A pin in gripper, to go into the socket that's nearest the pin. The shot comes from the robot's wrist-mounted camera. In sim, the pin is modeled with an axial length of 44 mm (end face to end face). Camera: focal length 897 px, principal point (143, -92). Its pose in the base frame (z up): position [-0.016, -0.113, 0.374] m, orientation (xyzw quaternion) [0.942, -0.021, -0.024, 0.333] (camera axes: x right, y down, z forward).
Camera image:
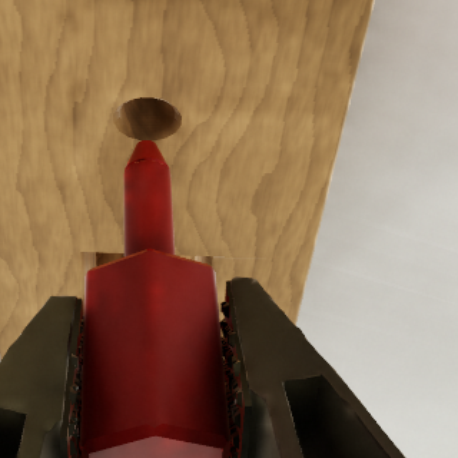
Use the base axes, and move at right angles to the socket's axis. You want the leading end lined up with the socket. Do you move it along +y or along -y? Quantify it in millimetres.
-y, 3.1 mm
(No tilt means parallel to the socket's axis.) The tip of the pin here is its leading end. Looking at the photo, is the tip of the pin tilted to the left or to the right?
To the left.
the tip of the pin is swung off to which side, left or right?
left
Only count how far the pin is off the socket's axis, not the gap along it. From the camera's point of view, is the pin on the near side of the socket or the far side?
The near side.
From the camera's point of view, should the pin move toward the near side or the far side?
Toward the far side.
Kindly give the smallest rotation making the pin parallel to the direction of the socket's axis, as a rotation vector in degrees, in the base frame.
[-1, -3, 0]
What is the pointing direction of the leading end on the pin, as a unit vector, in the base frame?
[-0.06, 0.01, -1.00]
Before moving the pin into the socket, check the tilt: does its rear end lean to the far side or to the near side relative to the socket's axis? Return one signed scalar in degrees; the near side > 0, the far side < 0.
0
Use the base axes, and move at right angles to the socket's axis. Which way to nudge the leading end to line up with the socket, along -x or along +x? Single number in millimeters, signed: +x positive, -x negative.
-0.2
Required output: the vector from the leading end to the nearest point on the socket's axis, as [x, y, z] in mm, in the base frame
[-0.2, -3.1, 0.0]
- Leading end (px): (146, 144)
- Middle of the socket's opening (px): (147, 119)
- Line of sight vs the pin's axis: 54°
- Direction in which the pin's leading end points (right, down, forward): [-0.02, -0.63, 0.77]
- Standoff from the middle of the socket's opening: 7.1 mm
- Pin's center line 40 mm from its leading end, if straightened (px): (136, 427)
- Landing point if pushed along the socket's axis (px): (147, 107)
